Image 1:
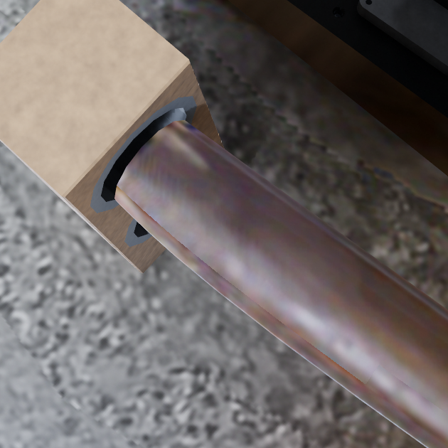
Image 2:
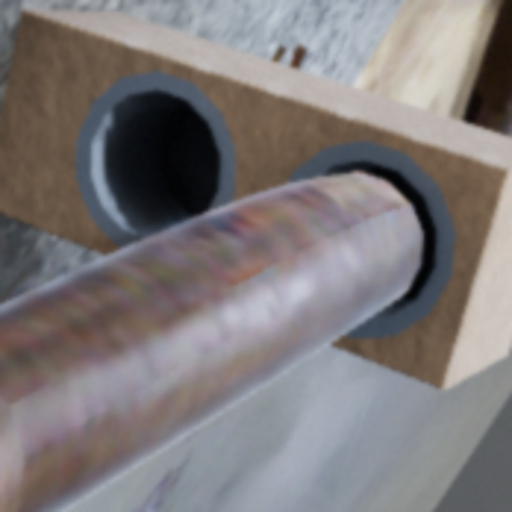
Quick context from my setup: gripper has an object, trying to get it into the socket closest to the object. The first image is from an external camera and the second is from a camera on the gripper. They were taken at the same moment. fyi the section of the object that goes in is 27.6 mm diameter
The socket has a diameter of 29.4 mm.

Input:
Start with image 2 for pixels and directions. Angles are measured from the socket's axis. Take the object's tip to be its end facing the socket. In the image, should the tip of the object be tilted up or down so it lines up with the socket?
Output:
down

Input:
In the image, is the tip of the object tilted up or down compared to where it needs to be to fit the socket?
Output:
up

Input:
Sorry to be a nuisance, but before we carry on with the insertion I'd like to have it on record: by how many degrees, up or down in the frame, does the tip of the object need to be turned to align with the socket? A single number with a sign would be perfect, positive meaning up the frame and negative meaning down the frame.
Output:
-4°
